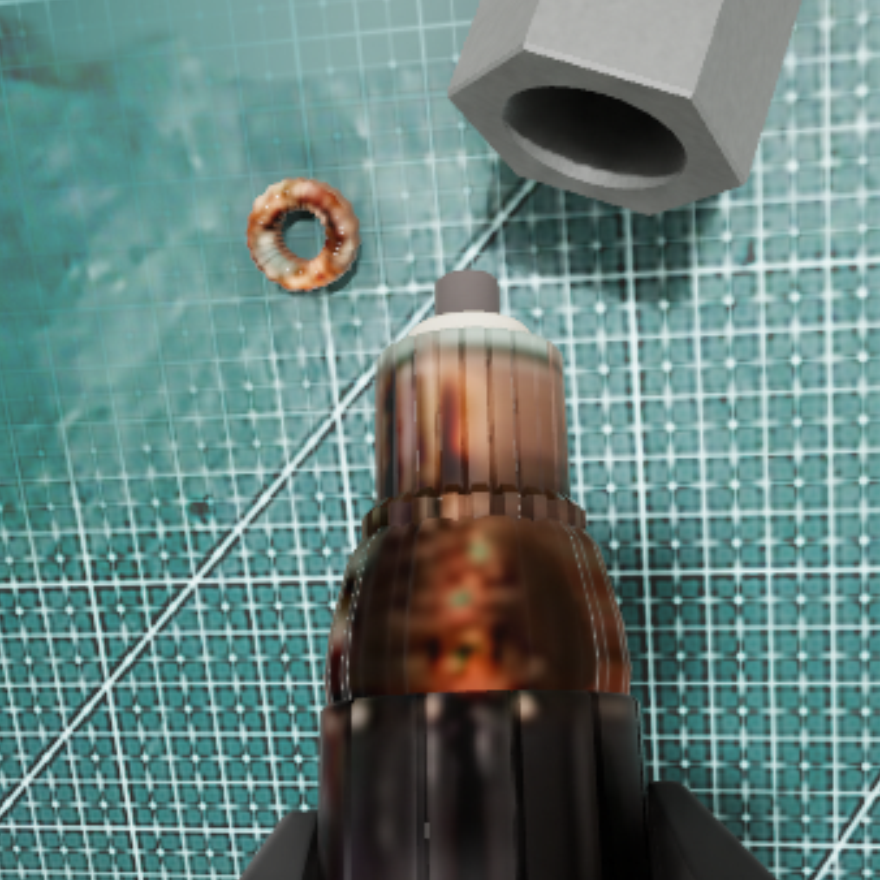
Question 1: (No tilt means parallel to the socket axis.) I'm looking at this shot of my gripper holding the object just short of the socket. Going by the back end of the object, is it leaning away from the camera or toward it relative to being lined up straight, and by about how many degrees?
Toward the camera, 8.0°
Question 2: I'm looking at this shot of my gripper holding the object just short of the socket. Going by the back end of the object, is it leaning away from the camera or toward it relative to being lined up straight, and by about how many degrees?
Toward the camera, 8.0°
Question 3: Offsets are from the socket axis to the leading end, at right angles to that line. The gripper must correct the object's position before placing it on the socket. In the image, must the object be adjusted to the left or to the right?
To the right
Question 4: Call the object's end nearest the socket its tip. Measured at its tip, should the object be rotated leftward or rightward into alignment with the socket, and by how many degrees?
Rightward, 19.5°
